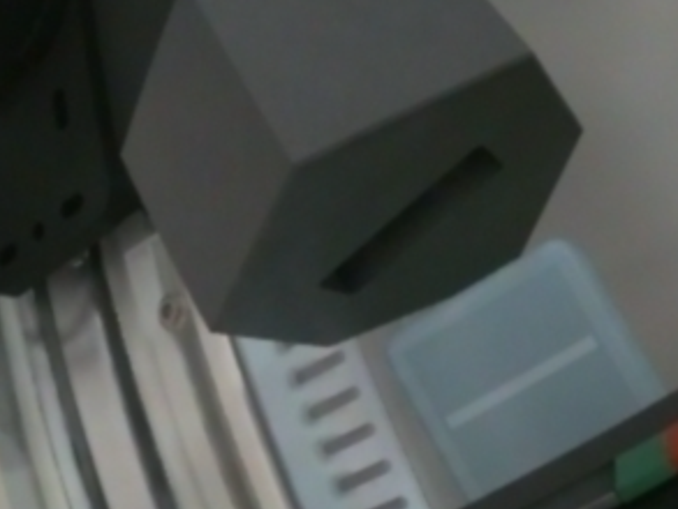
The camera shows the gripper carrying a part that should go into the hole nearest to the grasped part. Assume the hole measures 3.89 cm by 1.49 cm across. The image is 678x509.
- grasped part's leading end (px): (476, 289)

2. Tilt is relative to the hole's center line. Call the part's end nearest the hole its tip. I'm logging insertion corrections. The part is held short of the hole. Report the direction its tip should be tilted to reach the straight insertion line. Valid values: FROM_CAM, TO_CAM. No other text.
FROM_CAM
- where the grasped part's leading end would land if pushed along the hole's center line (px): (422, 216)
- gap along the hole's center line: 17 mm

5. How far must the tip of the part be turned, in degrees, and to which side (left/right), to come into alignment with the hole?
7.6 degrees, left

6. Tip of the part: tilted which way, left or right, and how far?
7.6° to the right

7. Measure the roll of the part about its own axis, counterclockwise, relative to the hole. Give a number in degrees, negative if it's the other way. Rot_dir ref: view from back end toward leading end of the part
-1.5

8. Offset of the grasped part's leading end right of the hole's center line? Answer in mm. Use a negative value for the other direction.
2

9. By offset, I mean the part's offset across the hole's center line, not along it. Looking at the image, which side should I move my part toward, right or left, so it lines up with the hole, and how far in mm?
Left, 2 mm
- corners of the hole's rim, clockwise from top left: (315, 286), (480, 143), (505, 165), (353, 296)
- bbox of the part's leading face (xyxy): [376, 232, 570, 340]
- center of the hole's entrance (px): (412, 224)
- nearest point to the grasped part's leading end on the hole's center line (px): (465, 297)
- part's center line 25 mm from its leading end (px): (547, 415)

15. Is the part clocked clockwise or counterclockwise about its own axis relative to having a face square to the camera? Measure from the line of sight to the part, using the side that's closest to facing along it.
counterclockwise
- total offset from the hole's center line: 2 mm
